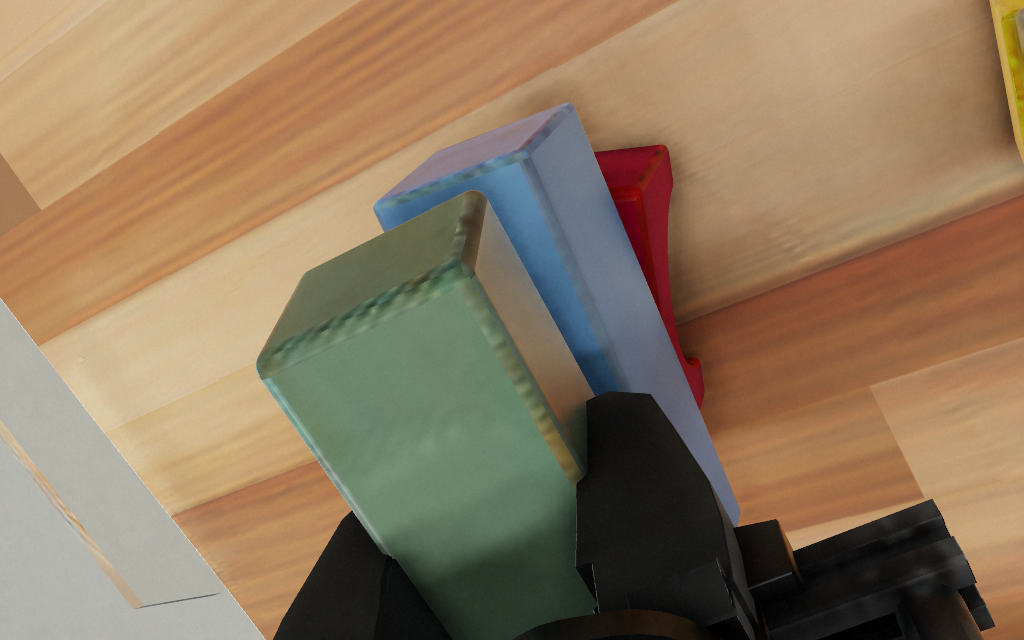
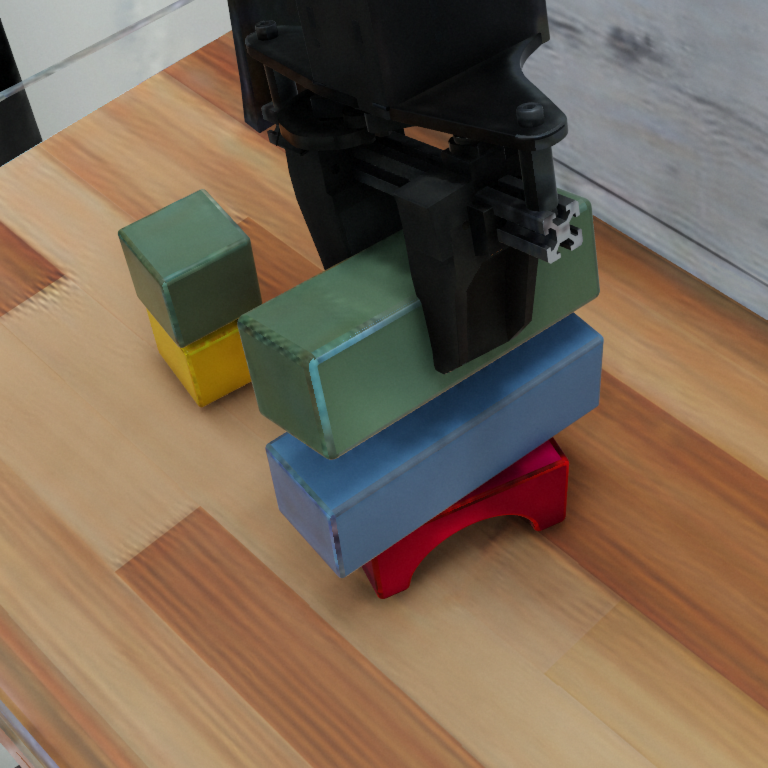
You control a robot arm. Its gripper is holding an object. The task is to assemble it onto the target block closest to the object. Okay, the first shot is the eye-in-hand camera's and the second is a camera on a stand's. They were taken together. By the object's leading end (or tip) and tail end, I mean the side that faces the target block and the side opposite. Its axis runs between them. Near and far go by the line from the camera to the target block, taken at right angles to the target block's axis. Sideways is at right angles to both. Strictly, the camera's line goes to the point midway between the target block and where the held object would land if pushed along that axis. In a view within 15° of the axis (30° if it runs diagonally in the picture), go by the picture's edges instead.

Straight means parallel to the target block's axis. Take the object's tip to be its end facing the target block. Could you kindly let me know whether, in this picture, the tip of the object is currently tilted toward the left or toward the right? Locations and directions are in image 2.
The tip is tilted toward the right.

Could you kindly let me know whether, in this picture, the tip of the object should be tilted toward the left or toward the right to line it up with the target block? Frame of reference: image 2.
The tip should be tilted toward the left.

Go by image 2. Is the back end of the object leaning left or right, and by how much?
Left, 5°

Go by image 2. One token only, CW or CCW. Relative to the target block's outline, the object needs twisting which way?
CW

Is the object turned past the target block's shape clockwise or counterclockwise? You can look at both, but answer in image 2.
counterclockwise

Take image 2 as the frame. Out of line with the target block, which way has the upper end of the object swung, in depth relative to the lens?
Away from the lens

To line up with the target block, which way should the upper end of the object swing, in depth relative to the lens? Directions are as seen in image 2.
Toward the lens
